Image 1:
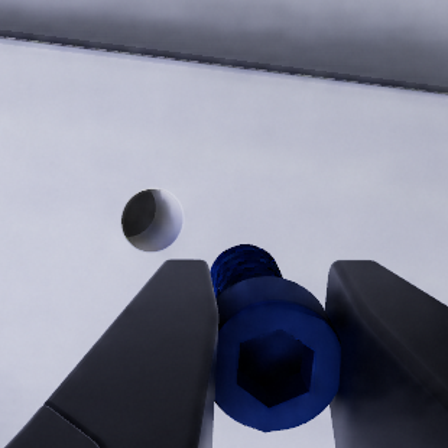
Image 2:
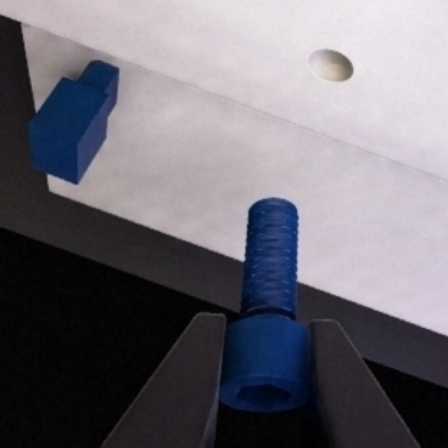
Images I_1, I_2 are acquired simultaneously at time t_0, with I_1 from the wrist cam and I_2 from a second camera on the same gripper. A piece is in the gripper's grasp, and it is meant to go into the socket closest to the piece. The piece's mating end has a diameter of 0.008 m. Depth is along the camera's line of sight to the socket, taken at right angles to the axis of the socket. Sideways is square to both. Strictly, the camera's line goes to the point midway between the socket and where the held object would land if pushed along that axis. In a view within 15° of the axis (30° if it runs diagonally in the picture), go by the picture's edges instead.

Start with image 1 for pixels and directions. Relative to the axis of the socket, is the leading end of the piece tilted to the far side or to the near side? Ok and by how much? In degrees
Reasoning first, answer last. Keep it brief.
Leading end at [243, 277]
20 mm back along its center line: [264, 336]
If it were straight, that would be at [315, 314]
The difference has a component of 33.0 px to the near side
At about 9.39 px/mm, that's 33.0 / 9.39 = 3.5 mm
Its rear end leans asin(3.5 / 20) = 10° that way, so its leading end points to the far side
Answer: Far side, 10 degrees

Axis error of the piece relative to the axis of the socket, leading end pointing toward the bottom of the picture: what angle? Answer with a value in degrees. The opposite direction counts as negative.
-12

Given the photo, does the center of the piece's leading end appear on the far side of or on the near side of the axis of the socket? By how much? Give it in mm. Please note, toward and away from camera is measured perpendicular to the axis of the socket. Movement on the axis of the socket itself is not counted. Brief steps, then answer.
Image 1: leading end at [243, 277], socket at [152, 220]
Image 2: leading end at [273, 212], socket at [330, 66]
Let g be the gap along the axis, d the offset away from image 1's camera, and s the offset downward in image 1
s ≈ 1.2 mm
In image 1 it looks 12.1 mm out along the axis: 0.3 g + 0.95 d - 0.01 s = 12.1
In image 2 it looks 25.2 mm out along the axis: 0.74 g - 0.26 d - 0.61 s = 25.2
Solving: g = 35.6 mm, d = 1.5 mm
Answer: Far side, 1.5 mm

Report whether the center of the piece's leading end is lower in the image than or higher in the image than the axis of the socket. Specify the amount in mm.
Lower, 1.2 mm
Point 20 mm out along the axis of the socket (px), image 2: [302, 145]
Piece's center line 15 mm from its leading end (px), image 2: [268, 299]
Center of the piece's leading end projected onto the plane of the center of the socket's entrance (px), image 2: [328, 59]
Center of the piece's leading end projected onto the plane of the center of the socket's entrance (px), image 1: [157, 232]

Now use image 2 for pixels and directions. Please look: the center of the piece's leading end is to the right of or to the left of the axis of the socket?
Left
